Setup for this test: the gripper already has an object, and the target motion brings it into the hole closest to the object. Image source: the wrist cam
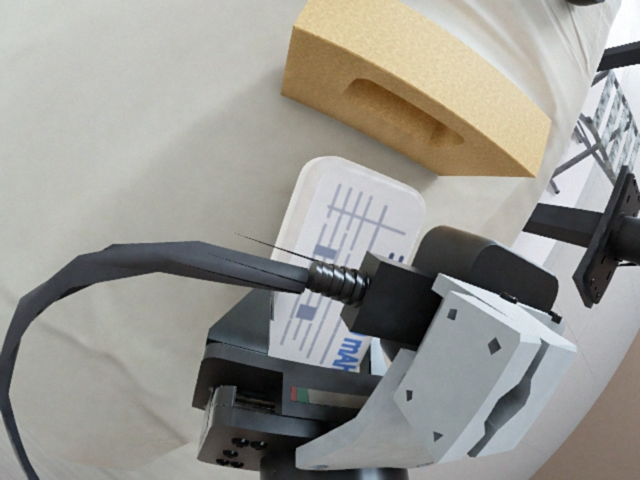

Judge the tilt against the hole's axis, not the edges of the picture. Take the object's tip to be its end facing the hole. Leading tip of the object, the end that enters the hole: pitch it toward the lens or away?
Away

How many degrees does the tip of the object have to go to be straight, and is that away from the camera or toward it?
5°, away from the camera

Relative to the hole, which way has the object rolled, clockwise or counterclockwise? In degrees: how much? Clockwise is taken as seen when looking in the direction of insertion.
Clockwise, 2 degrees

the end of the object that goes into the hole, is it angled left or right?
left

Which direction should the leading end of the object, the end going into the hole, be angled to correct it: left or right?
right

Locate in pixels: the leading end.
(370, 171)

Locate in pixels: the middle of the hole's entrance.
(403, 116)

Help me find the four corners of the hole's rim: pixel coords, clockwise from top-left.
(358, 74), (471, 142), (433, 148), (339, 96)

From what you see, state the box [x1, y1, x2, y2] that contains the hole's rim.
[339, 74, 471, 148]

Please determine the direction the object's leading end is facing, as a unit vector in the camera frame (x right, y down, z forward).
[0.34, -0.92, -0.17]

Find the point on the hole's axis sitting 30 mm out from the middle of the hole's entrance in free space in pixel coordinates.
(383, 163)

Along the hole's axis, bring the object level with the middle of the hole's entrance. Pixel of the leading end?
(395, 112)
